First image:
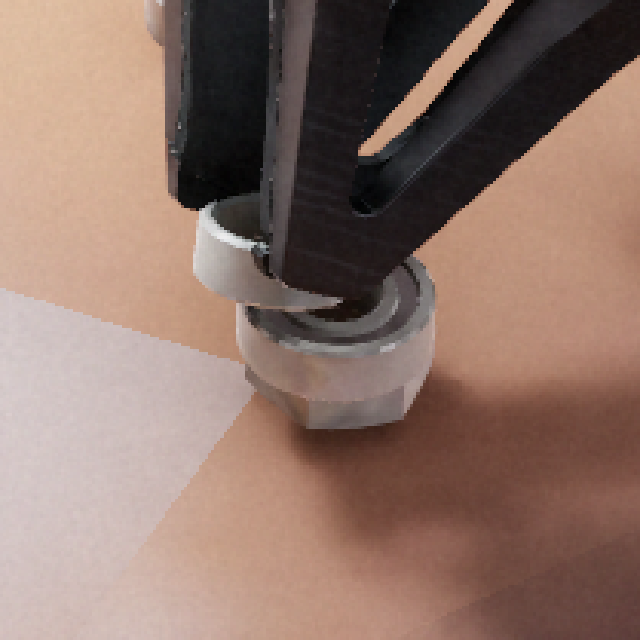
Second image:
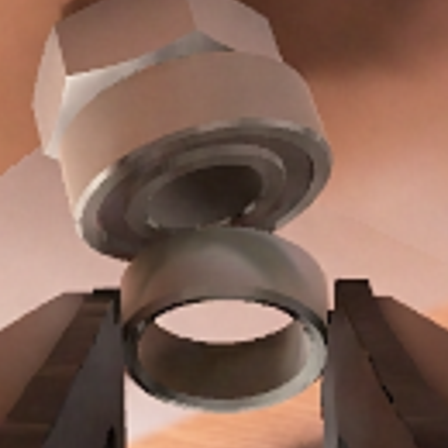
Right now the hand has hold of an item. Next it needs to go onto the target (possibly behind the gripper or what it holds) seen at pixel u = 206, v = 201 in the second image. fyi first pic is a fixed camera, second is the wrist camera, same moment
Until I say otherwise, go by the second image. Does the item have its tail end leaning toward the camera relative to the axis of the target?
yes
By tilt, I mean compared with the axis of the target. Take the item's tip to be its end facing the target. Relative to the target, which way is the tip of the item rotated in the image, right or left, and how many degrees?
Right, 11 degrees
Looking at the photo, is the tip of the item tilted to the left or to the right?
To the right.
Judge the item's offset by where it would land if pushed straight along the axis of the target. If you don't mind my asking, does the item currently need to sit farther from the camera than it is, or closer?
closer
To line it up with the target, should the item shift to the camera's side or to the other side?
the camera's side
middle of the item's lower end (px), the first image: [273, 280]
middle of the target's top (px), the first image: [337, 288]
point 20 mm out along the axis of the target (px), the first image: [343, 144]
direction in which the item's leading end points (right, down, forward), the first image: [-0.14, 0.93, 0.35]
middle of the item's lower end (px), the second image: [223, 289]
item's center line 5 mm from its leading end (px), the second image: [224, 337]
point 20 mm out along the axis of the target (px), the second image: [271, 434]
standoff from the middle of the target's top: 4.2 mm
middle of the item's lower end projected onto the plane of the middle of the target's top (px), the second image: [211, 246]
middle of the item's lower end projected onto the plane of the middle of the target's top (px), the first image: [272, 310]
